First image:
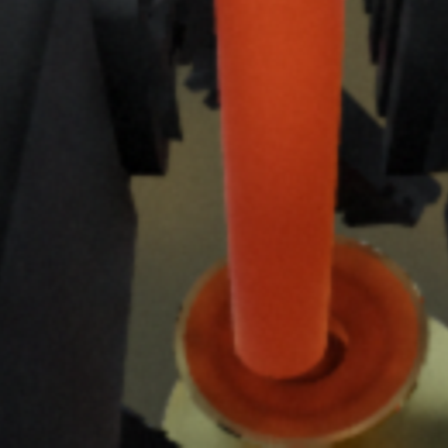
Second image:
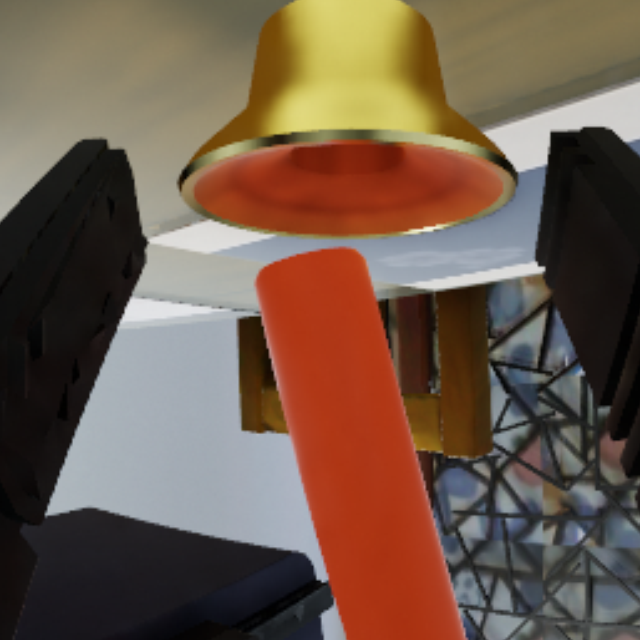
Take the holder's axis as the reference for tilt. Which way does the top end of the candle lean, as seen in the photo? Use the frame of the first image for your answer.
Right
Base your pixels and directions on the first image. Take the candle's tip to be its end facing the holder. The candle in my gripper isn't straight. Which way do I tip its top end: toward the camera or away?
Toward the camera.
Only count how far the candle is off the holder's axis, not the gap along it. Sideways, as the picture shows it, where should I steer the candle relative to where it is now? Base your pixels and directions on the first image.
Further right
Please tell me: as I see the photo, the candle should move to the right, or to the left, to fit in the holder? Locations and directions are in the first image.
To the right
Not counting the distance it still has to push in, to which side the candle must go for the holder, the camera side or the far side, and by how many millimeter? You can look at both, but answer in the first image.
To the far side, 3 mm.
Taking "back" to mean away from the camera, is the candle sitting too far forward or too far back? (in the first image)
too far forward
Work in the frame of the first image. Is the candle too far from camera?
No
